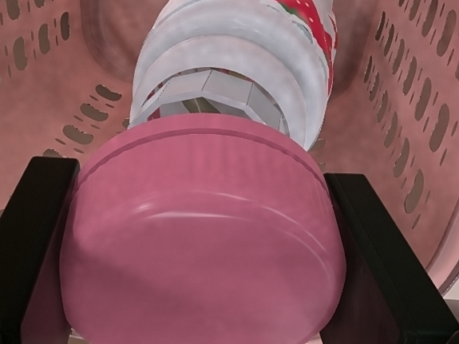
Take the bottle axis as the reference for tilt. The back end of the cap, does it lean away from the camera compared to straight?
Yes
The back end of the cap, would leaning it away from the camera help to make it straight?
No
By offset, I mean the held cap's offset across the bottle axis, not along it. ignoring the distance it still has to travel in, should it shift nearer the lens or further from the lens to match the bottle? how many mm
further from the lens, 7.0 mm
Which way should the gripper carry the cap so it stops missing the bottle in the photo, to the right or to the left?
It should carry it to the left.
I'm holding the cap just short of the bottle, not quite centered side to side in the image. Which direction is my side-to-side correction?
Leftward.
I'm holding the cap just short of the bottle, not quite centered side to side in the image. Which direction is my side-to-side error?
Rightward.
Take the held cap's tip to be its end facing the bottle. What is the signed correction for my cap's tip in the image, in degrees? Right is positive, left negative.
13°
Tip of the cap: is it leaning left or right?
Left.
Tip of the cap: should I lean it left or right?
Right.
